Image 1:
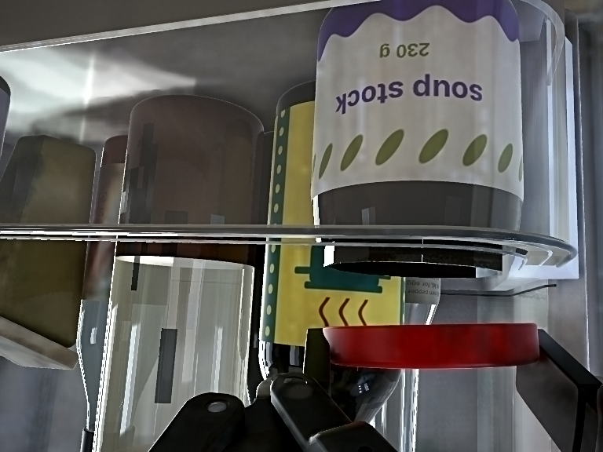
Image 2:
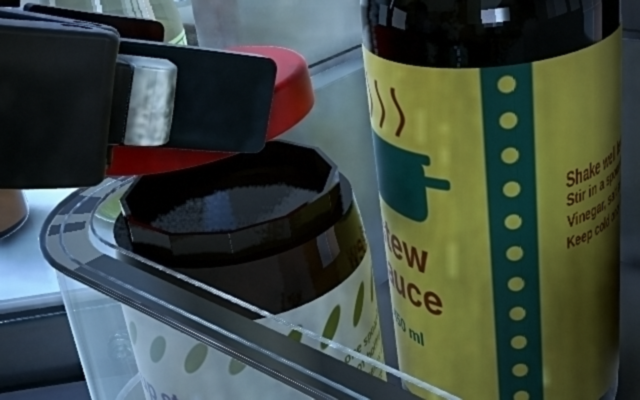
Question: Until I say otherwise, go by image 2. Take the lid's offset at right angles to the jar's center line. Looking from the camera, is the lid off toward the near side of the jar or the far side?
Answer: Far side
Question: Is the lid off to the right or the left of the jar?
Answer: It's off to the left.
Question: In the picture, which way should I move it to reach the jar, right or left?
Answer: right
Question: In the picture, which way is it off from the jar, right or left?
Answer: left
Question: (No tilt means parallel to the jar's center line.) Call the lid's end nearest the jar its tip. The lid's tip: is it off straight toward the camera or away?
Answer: Toward, by 4°.
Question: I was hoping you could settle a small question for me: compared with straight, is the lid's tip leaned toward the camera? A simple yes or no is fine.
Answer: Yes
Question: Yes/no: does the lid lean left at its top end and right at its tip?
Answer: yes
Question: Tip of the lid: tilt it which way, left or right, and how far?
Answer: 4° to the left
